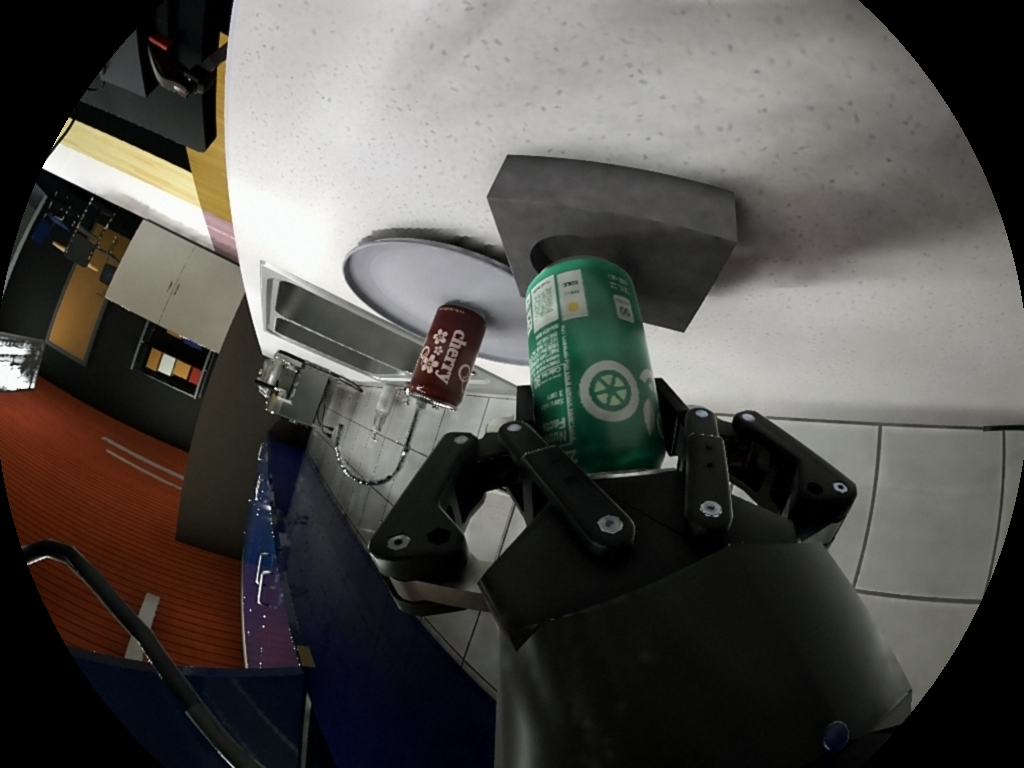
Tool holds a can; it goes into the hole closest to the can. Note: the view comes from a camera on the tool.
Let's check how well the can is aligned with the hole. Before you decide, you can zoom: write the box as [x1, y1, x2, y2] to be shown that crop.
[410, 170, 760, 520]
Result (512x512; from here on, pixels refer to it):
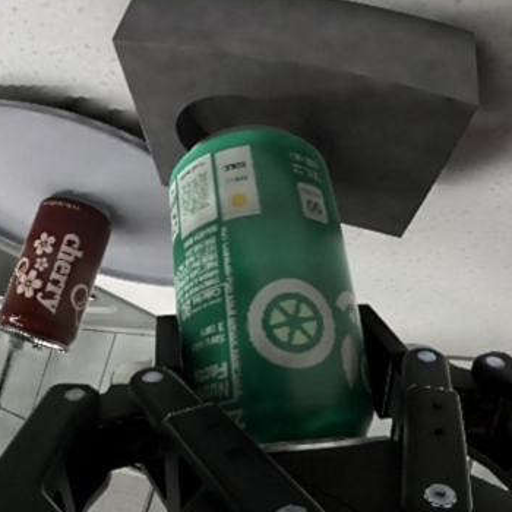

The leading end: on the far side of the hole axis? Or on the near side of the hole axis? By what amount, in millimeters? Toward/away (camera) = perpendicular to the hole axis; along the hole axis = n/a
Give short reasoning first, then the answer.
Leading end at (246, 165), hole at (250, 144)
Gap along the axis ≈ 9.5 mm
Pushed straight in, it lands at (251, 144)
Its miss has a component of 0.4 px to the near side
Scale that way ≈ 1.42 px/mm
Offset = 0.4 / 1.42 = 0.3 mm
Final answer: 0.3 mm to the near side

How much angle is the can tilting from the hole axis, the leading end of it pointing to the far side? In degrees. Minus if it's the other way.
9

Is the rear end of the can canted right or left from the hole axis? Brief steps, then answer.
Leading end at (246, 165)
50 mm back along its center line: (263, 289)
If it were straight, that would be at (212, 291)
The difference has a component of 48.2 px right
At about 3.04 px/mm, that's 48.2 / 3.04 = 15.9 mm
Its rear end leans asin(15.9 / 50) = 19° that way, so its leading end points left
Final answer: Right

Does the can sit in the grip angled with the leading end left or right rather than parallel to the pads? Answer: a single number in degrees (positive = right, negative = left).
1

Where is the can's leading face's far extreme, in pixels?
(239, 201)

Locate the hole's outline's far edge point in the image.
(241, 180)

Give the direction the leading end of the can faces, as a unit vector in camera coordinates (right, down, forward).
[-0.03, -0.93, 0.37]

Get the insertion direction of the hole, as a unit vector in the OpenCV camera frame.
[0.29, -0.93, 0.21]

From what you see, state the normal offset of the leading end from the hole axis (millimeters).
0.6
